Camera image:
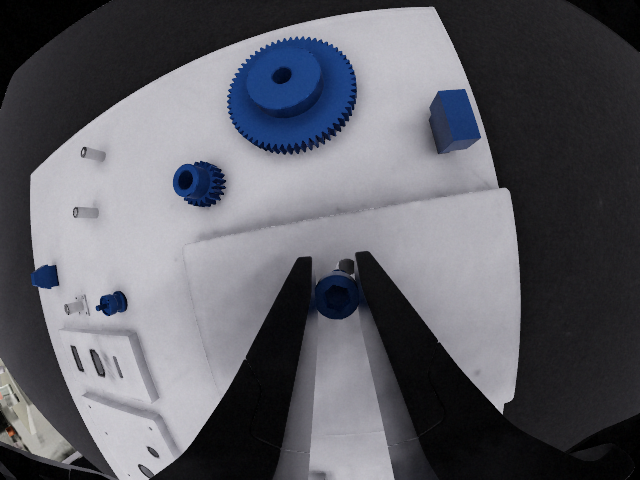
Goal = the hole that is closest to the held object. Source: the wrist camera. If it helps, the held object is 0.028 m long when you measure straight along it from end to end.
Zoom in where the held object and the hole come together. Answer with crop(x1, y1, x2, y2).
crop(290, 230, 390, 330)
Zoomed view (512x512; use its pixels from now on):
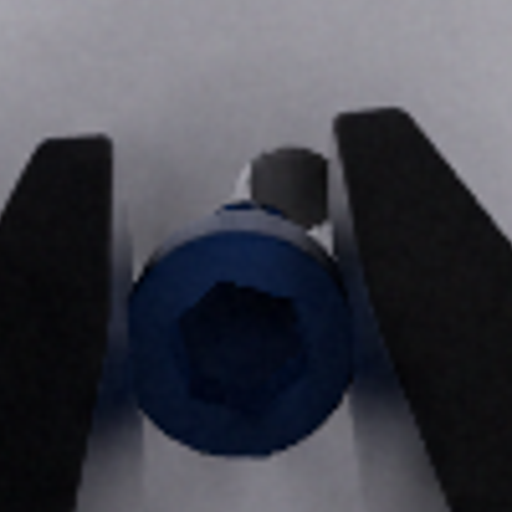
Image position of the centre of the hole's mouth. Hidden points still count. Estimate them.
(290, 204)
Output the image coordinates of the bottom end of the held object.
(248, 255)
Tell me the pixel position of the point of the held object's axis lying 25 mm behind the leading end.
(239, 335)
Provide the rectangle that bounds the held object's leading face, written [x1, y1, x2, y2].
[192, 199, 304, 309]
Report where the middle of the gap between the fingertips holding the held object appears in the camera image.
(214, 182)
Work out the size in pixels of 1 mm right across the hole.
12.9
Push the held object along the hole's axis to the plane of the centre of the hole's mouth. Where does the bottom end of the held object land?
(255, 238)
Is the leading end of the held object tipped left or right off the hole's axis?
left
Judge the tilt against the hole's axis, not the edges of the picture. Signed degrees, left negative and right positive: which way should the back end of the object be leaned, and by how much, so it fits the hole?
-4°
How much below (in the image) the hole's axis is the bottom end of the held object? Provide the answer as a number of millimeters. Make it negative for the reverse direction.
2.7
